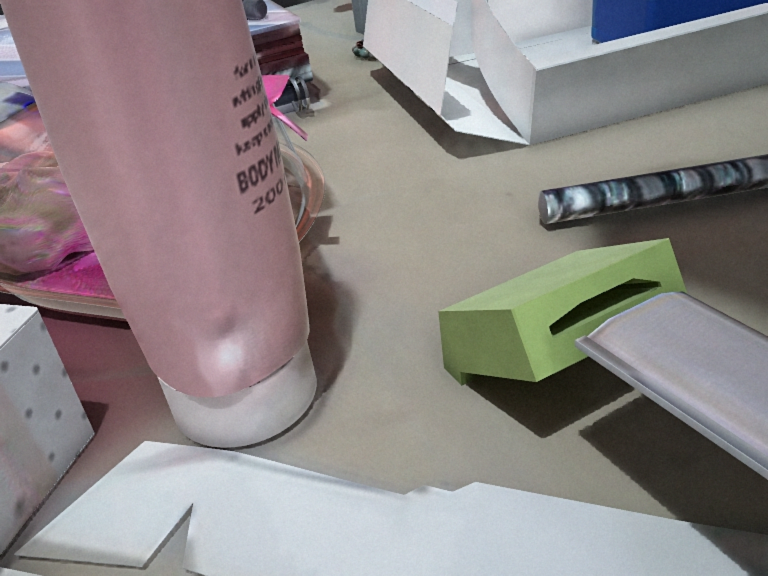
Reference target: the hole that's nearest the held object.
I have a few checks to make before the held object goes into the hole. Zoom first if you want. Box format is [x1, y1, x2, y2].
[448, 190, 768, 510]
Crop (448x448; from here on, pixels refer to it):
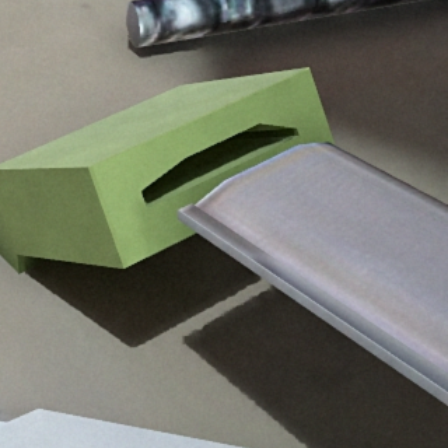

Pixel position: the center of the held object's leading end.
(254,173)

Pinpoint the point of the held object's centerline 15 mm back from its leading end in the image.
(330,218)

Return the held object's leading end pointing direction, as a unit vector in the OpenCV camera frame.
[-0.49, -0.41, 0.77]

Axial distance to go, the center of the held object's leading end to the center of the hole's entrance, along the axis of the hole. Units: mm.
10.5 mm

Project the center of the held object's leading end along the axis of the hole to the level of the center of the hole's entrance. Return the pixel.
(213,174)

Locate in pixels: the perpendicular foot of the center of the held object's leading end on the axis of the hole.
(262,155)

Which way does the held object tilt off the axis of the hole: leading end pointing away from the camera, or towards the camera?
Towards

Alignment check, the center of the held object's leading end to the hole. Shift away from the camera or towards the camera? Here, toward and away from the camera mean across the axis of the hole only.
Away

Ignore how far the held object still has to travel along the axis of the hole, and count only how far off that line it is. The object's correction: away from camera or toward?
Away from the camera.

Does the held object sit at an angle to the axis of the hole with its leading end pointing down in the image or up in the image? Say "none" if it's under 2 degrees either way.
Up

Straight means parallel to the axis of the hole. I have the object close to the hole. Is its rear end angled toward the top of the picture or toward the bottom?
Bottom

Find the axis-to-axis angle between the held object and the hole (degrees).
28.3
